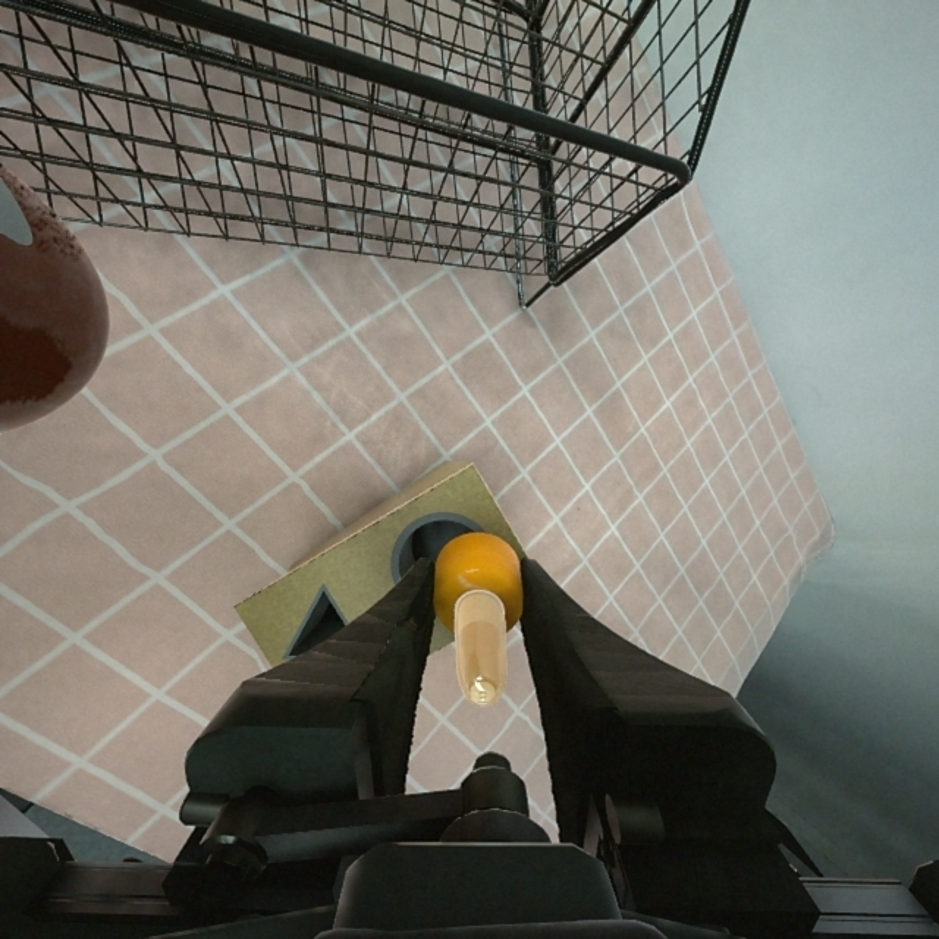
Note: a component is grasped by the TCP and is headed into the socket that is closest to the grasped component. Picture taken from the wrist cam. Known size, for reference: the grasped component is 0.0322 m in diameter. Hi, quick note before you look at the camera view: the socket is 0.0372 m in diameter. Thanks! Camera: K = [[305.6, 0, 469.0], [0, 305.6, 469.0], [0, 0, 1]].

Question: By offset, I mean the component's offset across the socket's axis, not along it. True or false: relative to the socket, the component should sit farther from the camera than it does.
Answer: True
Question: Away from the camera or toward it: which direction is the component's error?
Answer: Toward the camera.
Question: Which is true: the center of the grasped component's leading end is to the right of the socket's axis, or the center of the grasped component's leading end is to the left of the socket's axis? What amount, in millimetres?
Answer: right, 13.4 mm
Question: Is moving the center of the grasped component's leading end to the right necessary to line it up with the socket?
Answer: no
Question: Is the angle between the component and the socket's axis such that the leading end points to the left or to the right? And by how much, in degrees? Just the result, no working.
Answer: left, 3.0°
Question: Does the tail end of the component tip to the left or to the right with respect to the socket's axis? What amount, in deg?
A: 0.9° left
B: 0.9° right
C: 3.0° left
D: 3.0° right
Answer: D
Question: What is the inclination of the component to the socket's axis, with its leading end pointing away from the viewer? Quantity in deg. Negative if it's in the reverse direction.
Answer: -12.2
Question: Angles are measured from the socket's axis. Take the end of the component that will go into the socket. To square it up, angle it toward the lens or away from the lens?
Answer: Away from the lens
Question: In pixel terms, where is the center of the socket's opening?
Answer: (443, 565)
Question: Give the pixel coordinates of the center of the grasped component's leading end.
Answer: (477, 569)
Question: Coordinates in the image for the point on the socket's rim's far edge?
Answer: (438, 609)
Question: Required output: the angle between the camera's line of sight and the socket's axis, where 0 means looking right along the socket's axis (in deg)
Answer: 21.1°
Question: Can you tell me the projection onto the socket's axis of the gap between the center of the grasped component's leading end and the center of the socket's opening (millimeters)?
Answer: 6.5 mm
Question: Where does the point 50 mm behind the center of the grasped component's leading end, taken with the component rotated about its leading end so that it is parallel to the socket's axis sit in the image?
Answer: (479, 655)
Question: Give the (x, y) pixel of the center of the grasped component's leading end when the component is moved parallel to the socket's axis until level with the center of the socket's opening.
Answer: (477, 563)
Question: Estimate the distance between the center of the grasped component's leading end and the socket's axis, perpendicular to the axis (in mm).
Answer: 13.6 mm
